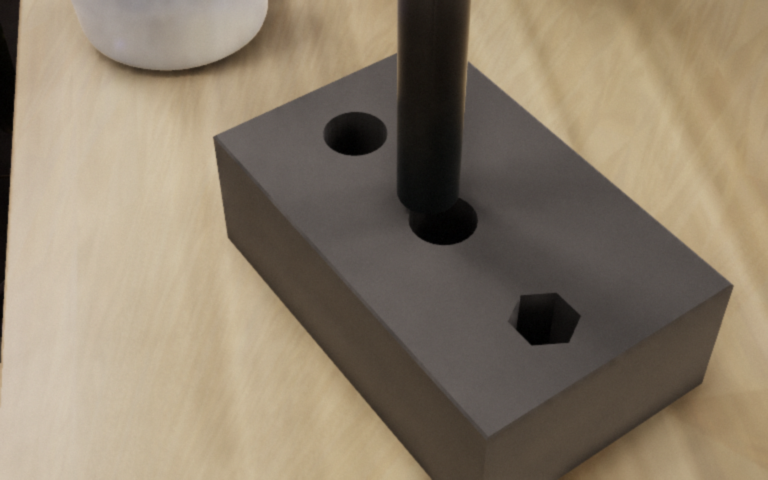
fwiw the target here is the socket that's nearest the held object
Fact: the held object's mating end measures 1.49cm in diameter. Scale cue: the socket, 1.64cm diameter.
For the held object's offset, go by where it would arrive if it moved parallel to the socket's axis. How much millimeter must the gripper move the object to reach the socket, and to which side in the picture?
3.9 mm to the right
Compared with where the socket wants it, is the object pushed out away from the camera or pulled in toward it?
Pushed out
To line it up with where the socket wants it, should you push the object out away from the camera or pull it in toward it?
Pull in
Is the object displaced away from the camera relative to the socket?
Yes
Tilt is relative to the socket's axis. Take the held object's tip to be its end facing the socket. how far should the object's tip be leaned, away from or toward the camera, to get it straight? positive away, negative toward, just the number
-3°
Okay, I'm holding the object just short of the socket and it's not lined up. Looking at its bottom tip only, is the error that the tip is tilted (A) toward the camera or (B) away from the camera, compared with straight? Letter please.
B
